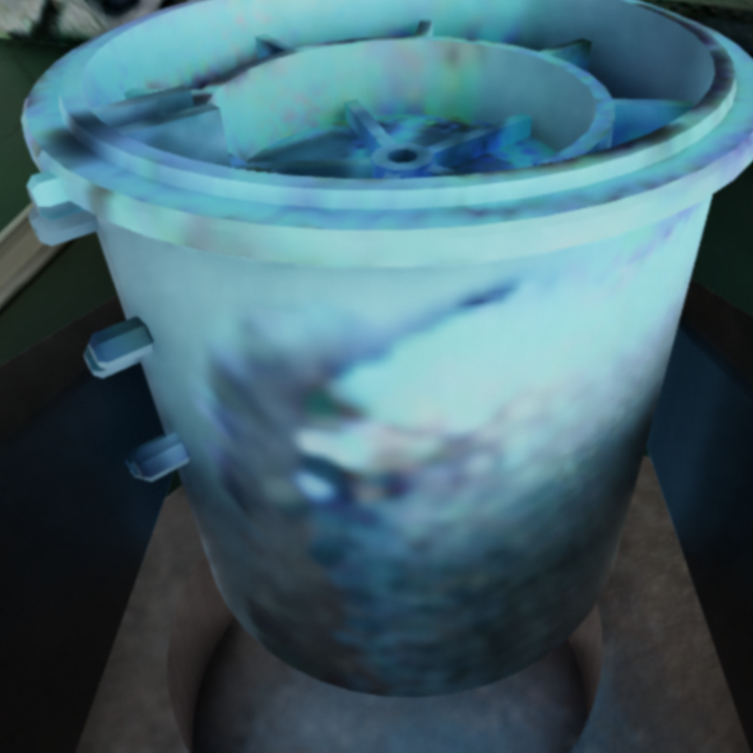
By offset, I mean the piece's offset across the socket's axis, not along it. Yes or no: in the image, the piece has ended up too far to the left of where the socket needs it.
No
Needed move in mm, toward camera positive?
4.1 mm
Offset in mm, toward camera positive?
-4.1 mm
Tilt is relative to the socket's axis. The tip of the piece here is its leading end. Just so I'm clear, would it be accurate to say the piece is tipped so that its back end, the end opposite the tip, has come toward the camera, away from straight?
Yes
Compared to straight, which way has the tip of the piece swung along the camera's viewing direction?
Away from the camera
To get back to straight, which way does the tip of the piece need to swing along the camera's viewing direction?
Toward the camera
